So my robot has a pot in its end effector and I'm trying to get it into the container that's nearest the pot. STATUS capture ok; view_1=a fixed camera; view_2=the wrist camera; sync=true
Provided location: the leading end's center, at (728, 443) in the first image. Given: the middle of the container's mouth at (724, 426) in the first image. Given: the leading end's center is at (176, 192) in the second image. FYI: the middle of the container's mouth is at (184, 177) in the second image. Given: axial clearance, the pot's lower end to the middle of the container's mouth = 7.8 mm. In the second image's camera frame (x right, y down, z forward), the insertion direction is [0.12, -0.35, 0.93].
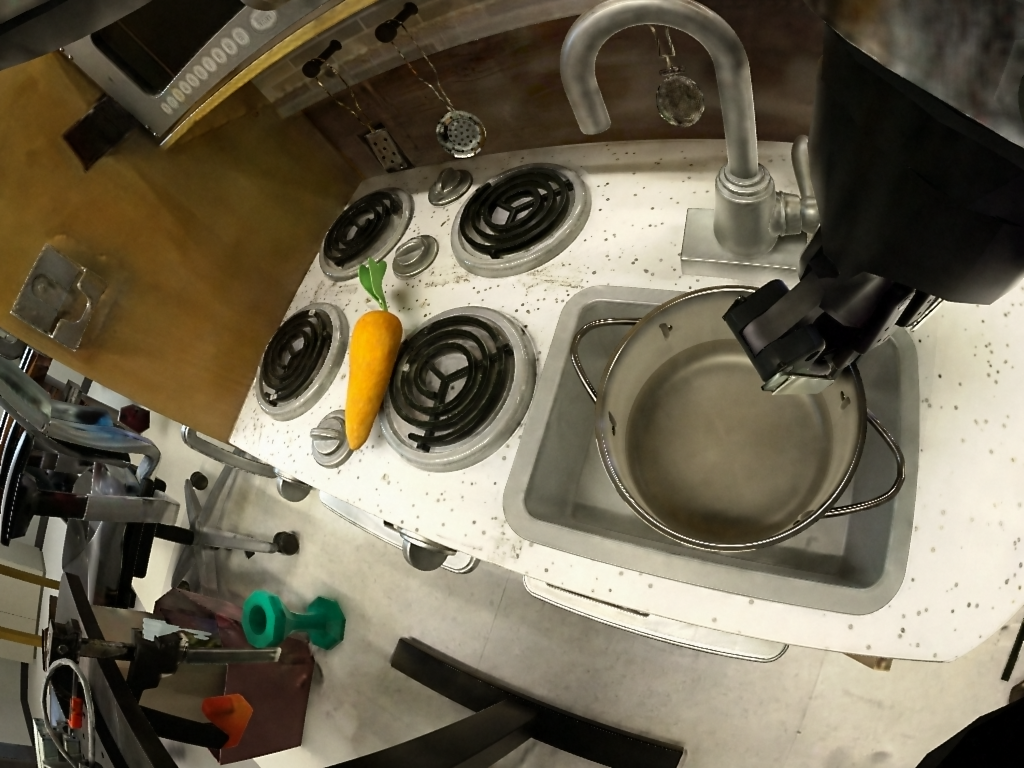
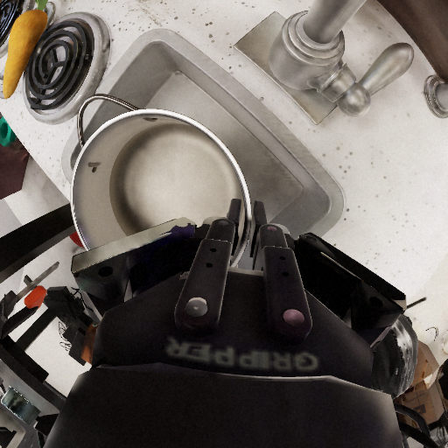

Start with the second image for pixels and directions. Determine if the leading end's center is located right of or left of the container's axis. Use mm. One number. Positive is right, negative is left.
-5.1

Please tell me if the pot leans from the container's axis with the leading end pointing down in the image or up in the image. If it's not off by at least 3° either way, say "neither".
neither

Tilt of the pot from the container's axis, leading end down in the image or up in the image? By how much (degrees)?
1° down

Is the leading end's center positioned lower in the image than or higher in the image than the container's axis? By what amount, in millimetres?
11.7 mm lower
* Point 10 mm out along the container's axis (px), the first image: (724, 420)
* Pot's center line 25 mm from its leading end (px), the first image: (729, 429)
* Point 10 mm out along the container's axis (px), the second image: (180, 179)
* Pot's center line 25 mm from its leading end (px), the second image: (166, 199)
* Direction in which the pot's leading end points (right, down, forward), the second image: [0.12, -0.34, 0.93]
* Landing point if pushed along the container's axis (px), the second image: (179, 190)
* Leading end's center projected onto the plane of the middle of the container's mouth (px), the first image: (728, 447)
